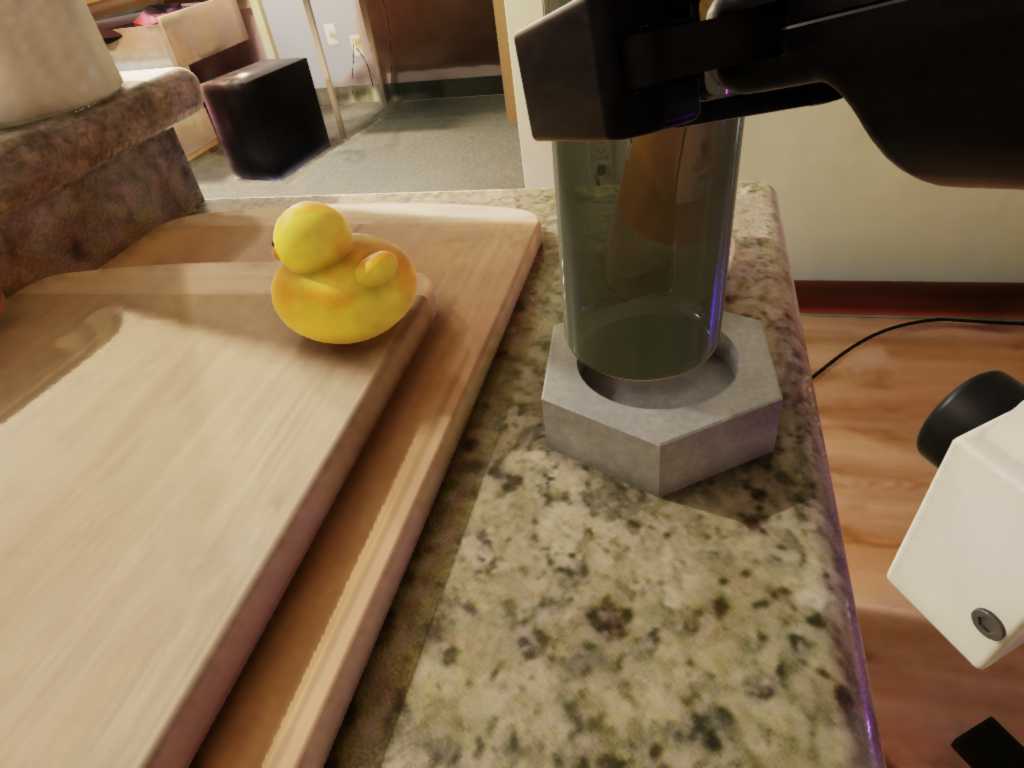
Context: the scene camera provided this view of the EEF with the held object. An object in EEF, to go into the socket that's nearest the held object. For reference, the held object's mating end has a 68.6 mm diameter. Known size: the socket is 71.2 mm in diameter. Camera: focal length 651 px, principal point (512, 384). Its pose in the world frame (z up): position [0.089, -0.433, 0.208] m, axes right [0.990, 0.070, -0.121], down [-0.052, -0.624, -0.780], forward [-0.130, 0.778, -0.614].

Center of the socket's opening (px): (656, 357)
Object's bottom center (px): (640, 341)
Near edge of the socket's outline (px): (656, 409)
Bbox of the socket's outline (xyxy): [577, 314, 739, 409]
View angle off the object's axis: 54.9 degrees
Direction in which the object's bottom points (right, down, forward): [0.11, 0.78, 0.62]
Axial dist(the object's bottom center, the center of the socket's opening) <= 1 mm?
No
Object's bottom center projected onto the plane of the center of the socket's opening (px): (640, 347)
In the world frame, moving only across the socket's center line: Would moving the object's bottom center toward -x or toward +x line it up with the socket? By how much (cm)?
+x, 0.6 cm
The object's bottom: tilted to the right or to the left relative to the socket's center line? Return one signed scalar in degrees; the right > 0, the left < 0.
-0.9
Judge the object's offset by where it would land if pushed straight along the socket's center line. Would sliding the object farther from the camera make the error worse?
Yes
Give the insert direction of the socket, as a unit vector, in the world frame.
[0.00, 0.00, -1.00]
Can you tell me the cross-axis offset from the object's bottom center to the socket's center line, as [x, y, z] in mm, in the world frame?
[6.2, -7.9, 0.0]
